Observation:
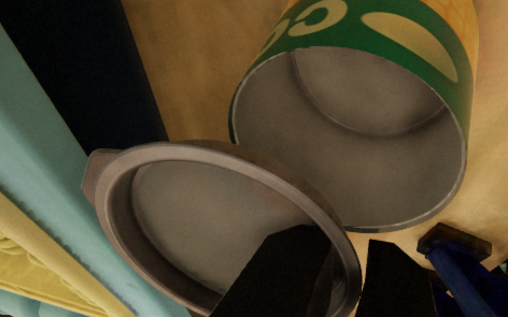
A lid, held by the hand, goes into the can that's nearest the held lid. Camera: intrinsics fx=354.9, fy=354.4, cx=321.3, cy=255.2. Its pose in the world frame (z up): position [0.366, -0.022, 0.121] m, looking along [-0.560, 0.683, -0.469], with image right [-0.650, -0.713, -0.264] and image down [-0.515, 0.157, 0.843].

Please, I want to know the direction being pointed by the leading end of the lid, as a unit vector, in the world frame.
[-0.12, 0.14, -0.98]

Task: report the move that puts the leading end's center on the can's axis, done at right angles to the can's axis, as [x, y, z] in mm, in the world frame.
[-10.1, -16.0, 0.0]

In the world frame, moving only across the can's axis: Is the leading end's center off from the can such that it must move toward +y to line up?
no

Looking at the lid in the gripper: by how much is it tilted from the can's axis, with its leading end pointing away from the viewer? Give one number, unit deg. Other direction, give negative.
+10

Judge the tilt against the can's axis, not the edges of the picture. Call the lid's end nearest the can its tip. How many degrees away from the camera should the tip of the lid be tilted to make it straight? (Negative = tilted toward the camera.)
-10°

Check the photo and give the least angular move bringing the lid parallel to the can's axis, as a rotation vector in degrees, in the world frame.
[-8, -7, 0]

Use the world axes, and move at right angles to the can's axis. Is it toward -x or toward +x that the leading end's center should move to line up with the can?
-x

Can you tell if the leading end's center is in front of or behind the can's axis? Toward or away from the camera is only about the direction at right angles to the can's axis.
behind

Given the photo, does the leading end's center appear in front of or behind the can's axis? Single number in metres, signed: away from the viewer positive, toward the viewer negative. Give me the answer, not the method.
+0.009
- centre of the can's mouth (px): [342, 160]
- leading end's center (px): [242, 239]
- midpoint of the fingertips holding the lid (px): [351, 263]
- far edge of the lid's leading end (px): [228, 292]
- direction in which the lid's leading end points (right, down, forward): [0.23, -0.75, 0.62]
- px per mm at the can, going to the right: 3.6
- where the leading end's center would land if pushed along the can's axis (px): [280, 155]
